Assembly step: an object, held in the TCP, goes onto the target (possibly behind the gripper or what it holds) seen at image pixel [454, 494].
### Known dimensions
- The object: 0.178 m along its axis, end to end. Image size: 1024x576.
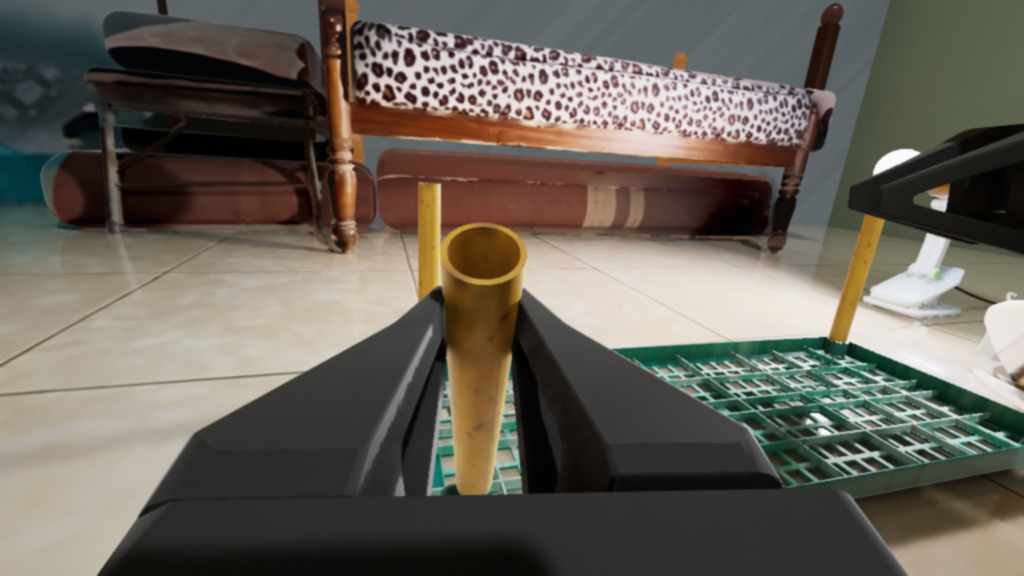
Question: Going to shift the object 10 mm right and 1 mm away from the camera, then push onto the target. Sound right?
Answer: Not yet. That move goes the wrong way. Swing the object's upper end 33° away from the camera, pivoting on its bottom. Shift the object 10 mm left and 1 mm away from the camera. Then slide it straight on.

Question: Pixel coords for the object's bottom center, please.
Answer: (474, 481)

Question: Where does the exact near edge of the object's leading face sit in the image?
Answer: (473, 500)

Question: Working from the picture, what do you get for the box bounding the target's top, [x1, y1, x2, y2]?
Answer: [440, 483, 468, 504]

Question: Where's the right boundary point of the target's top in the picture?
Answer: (469, 493)

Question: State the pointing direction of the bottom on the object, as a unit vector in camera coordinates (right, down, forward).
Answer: [-0.08, 0.64, 0.76]

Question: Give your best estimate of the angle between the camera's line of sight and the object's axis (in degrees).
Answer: 15°

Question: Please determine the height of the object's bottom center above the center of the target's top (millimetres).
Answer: 10 mm

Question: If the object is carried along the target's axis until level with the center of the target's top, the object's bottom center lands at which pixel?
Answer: (473, 495)

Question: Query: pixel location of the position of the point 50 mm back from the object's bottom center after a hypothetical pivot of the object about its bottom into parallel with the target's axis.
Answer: (477, 400)
